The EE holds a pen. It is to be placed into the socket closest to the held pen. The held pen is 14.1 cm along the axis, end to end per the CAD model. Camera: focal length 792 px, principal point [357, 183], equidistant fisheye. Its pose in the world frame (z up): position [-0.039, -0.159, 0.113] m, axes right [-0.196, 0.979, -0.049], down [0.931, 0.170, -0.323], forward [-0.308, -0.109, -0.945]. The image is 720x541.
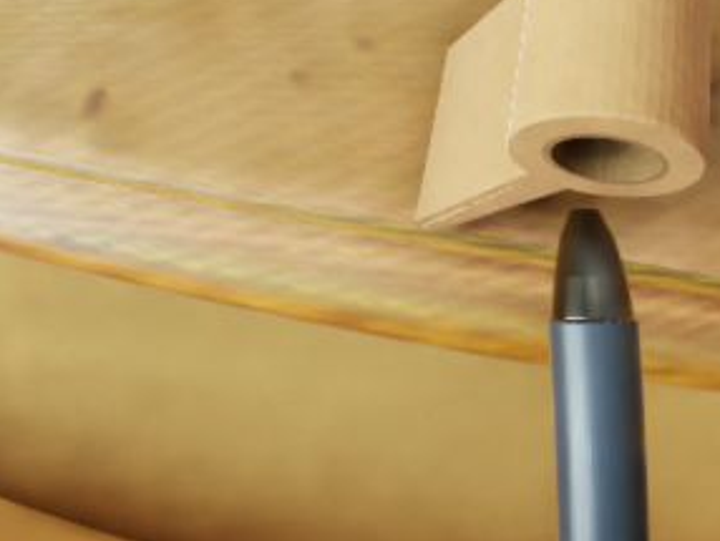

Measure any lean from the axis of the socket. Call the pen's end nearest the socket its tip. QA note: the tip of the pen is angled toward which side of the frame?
Left
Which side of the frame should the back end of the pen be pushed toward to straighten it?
Left
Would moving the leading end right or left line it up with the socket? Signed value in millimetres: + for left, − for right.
-1.8
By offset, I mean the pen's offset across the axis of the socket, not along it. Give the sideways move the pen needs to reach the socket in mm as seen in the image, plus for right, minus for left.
+1.8 mm
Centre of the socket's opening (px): [605, 160]
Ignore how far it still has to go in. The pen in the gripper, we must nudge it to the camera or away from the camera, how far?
To the camera, 6.7 mm.
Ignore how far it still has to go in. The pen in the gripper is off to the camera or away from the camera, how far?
Away from the camera, 6.7 mm.
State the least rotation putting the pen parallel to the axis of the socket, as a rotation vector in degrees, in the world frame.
[0, -5, -14]
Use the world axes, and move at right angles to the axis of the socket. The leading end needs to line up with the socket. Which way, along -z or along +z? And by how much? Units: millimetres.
+z, 6.9 mm
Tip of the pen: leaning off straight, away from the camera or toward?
Toward
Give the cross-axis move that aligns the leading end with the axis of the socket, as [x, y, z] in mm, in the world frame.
[0.0, 0.5, 6.9]
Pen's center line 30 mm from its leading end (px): [601, 483]
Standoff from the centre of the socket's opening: 3.1 mm
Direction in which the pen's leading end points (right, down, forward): [-0.04, -0.97, 0.24]
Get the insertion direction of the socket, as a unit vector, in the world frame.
[-1.00, 0.01, 0.00]
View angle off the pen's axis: 79 degrees
